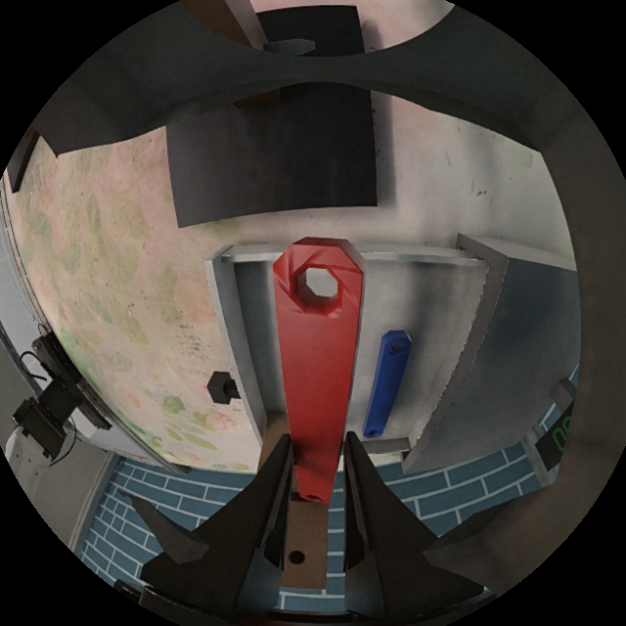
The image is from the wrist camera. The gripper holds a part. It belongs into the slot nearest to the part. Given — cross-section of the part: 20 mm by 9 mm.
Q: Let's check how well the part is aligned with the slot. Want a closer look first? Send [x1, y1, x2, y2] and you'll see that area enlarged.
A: [280, 440, 380, 540]
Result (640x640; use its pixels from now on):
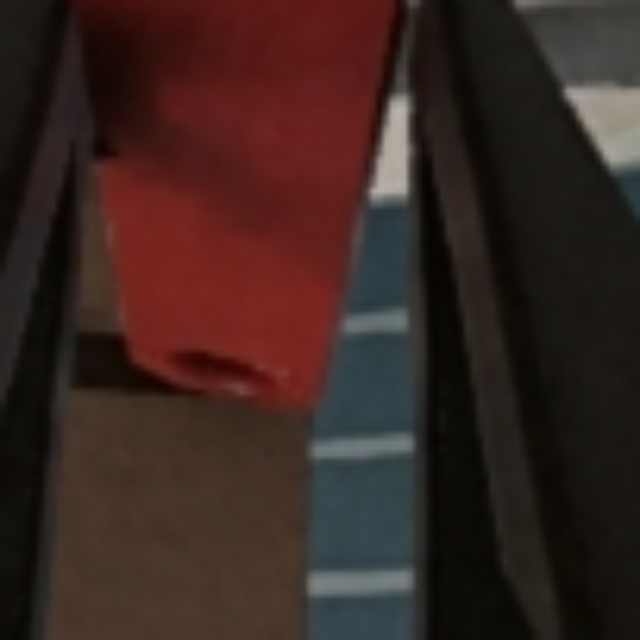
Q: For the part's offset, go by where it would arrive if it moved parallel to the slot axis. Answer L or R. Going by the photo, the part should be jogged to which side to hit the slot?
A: L
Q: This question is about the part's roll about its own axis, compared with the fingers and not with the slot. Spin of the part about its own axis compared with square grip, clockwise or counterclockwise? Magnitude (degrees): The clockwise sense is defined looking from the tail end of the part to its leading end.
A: 15 deg clockwise
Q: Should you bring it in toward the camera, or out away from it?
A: Out away from it
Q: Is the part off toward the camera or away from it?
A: toward
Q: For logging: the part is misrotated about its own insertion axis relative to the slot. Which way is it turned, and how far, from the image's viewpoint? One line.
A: clockwise 15 degrees
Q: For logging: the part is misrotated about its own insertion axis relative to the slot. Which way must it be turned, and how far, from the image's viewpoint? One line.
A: counterclockwise 15 degrees
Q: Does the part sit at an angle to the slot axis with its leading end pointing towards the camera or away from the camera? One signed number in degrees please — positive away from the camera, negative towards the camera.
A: -2
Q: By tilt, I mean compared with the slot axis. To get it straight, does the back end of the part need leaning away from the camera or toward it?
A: Toward the camera
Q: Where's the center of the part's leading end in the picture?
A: (235, 361)
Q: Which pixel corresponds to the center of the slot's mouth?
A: (138, 351)
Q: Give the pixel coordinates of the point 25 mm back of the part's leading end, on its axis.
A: (237, 289)
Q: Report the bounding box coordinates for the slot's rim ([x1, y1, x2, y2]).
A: [36, 303, 238, 397]
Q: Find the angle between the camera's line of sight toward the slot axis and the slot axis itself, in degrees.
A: 16
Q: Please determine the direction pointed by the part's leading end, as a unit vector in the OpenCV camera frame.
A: [0.00, 0.88, 0.47]
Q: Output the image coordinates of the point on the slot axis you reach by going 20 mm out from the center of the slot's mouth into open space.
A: (125, 302)
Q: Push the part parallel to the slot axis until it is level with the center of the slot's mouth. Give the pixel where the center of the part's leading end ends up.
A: (235, 376)
